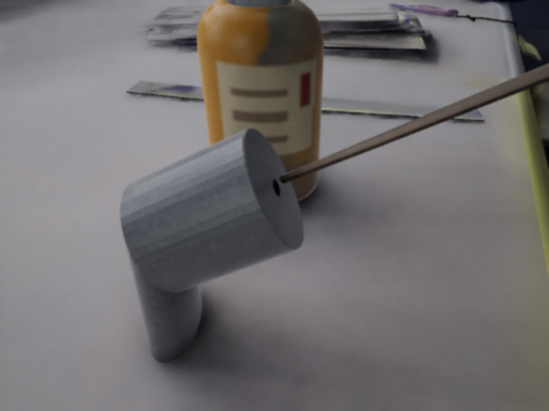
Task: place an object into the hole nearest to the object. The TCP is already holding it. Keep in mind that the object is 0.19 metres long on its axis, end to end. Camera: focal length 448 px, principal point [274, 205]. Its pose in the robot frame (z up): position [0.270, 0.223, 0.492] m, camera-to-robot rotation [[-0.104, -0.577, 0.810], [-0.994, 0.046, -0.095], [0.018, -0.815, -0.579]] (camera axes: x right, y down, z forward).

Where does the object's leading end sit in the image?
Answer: [281, 180]

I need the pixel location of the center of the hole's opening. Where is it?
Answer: [276, 187]

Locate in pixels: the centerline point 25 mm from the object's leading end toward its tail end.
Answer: [348, 153]

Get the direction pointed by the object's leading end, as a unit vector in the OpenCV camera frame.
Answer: [-0.84, 0.32, 0.44]

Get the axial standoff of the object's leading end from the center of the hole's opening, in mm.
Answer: 2

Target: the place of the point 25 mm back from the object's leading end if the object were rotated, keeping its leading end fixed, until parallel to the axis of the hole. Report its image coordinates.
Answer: [349, 151]

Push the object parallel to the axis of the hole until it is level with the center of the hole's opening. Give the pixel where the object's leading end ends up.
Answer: [276, 182]

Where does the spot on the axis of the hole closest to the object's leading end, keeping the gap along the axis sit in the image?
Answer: [282, 185]

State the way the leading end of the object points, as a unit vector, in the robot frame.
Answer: [0.26, 0.81, -0.53]

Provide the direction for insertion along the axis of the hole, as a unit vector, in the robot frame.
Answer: [0.13, 0.87, -0.47]

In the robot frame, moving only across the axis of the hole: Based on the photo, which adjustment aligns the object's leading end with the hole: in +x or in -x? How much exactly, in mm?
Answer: 3 mm -x

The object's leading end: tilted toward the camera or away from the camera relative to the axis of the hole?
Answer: away

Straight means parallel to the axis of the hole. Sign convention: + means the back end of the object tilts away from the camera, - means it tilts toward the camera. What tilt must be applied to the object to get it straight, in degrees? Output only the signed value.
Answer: +9

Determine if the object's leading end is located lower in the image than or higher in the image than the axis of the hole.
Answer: higher

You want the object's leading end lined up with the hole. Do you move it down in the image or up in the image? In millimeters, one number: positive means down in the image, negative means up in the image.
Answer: 2

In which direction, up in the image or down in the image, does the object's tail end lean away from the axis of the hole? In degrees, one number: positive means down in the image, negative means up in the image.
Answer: 0

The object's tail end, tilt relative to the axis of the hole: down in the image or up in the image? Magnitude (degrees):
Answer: 0°

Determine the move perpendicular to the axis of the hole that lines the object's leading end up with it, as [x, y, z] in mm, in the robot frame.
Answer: [-2.6, 0.1, -0.5]

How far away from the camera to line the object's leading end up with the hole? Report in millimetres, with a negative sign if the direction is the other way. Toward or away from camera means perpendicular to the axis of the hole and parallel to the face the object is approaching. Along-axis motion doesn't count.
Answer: -2

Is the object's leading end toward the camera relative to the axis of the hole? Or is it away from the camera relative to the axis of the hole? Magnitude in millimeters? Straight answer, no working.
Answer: 2 mm away

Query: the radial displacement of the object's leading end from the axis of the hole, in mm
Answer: 3
